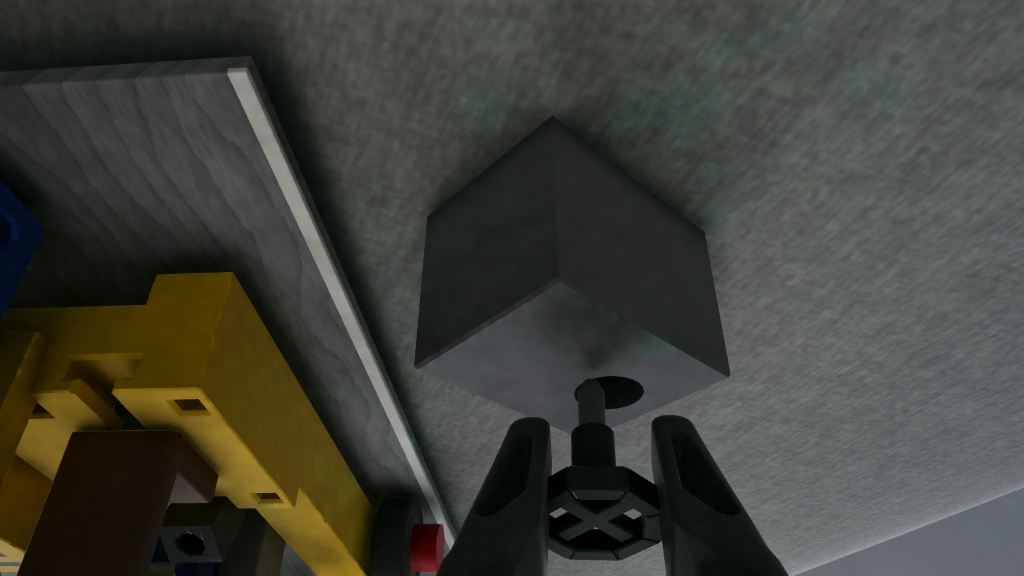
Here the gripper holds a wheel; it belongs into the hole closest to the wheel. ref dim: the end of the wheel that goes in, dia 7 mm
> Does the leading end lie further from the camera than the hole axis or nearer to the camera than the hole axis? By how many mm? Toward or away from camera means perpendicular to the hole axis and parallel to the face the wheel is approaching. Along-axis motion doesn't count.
9.3 mm nearer

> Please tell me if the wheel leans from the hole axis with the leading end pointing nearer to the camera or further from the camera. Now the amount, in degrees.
11° further

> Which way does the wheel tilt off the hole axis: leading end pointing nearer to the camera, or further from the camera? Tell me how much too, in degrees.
11° further

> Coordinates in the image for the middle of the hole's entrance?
(608, 393)

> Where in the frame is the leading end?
(590, 382)

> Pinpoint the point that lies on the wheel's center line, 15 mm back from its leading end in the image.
(593, 454)

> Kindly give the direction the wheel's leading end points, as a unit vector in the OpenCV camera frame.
[0.04, -0.68, 0.73]

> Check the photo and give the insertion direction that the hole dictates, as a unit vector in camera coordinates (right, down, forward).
[0.00, -0.81, 0.59]

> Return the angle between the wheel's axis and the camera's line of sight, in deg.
50

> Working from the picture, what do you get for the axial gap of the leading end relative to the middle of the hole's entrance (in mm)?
2.7

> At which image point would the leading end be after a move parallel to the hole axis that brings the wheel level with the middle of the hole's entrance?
(589, 368)
